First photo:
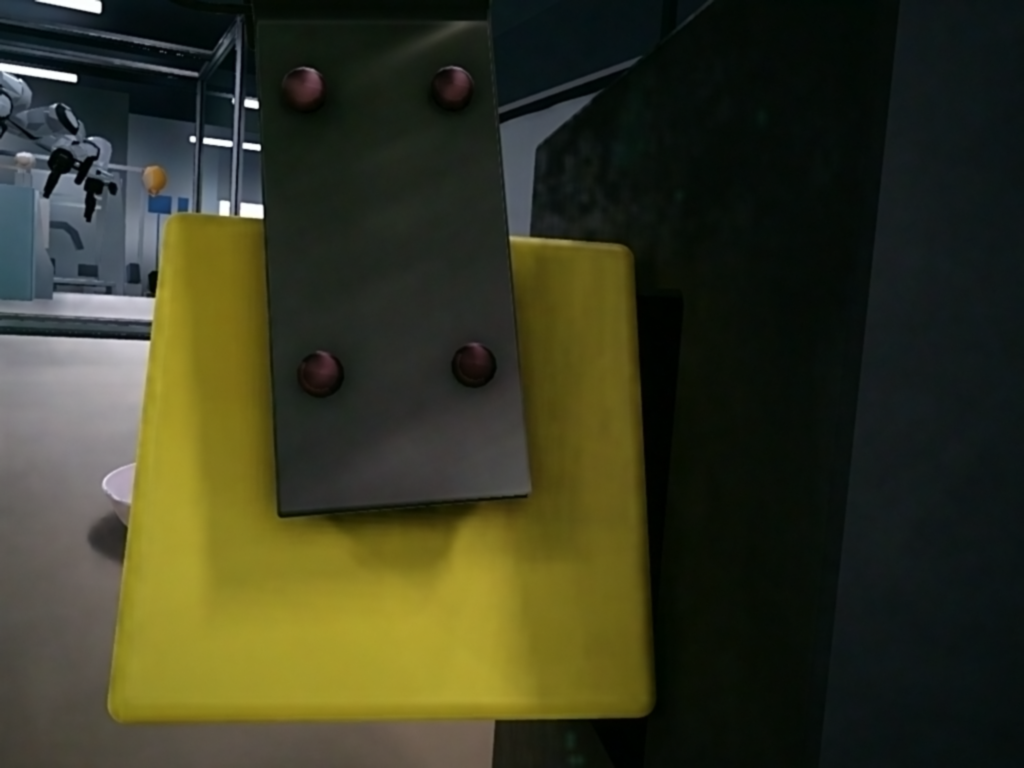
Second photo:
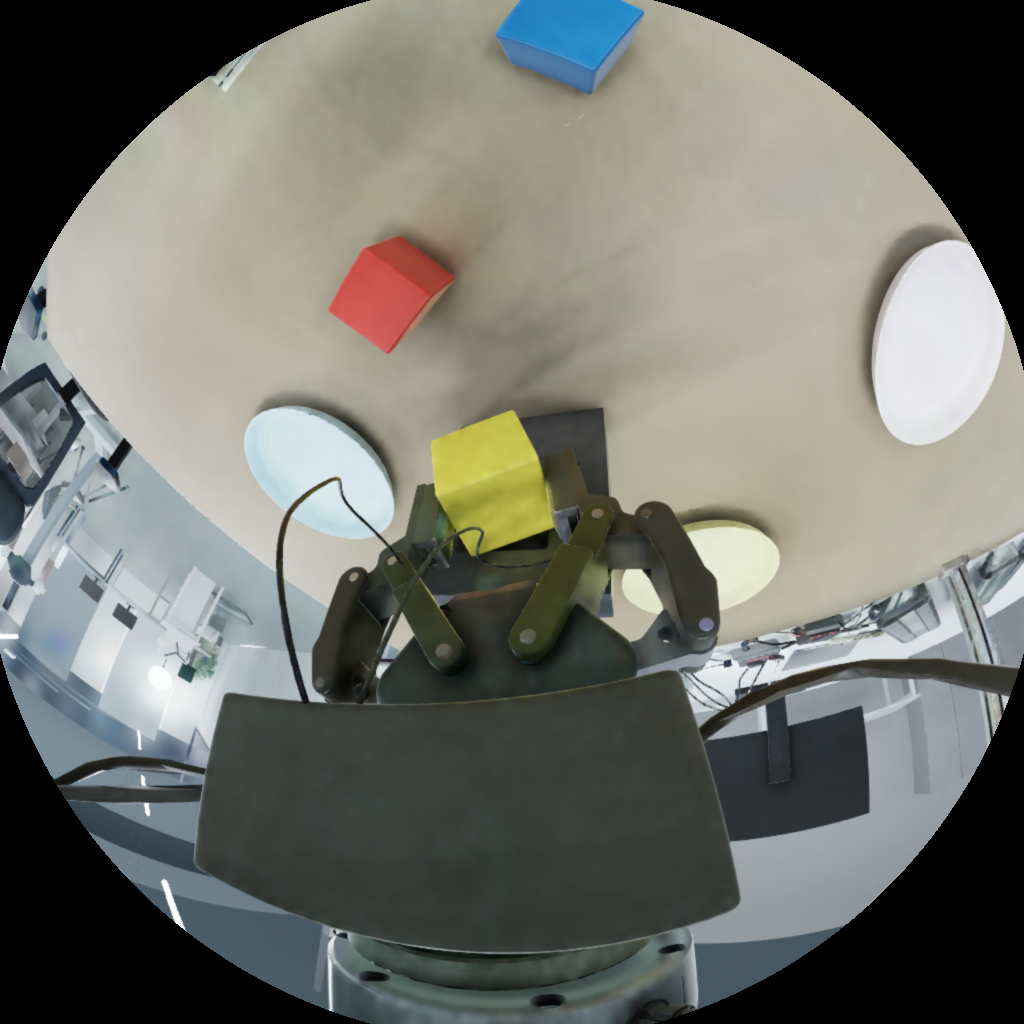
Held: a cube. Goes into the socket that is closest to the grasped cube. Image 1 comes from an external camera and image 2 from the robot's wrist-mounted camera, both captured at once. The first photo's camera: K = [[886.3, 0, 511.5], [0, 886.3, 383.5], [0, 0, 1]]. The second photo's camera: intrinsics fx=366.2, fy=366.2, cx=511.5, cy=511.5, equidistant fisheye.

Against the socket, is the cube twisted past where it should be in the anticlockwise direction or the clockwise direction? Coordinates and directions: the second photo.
anticlockwise
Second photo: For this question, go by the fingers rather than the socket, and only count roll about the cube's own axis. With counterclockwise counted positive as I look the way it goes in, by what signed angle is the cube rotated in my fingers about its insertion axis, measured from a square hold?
10°
